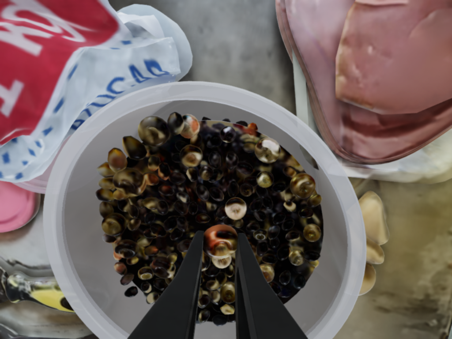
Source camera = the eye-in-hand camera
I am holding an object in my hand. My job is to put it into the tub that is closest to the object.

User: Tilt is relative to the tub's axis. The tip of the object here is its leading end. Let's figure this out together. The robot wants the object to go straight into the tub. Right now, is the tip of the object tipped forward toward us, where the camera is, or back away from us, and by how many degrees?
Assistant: Forward toward us, 13 degrees.
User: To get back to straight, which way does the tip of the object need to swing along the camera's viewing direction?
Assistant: Away from the camera
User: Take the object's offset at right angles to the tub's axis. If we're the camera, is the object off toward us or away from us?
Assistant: toward us
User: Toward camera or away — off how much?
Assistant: 31.1 mm toward the camera.
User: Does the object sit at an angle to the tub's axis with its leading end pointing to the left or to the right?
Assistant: left
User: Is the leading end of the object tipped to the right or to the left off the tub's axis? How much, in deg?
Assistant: left, 20°
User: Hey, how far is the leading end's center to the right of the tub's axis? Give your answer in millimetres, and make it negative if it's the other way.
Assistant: 8.3
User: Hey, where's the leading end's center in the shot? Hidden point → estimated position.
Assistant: [219, 235]
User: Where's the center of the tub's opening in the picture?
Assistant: [195, 254]
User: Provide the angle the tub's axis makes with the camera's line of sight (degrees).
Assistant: 33°
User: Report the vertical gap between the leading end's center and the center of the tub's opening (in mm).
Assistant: 26.1 mm
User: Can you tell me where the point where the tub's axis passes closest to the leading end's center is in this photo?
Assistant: [184, 280]
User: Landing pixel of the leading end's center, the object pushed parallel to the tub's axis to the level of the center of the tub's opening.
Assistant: [225, 214]
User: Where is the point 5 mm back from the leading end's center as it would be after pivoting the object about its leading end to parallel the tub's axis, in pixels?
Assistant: [217, 240]
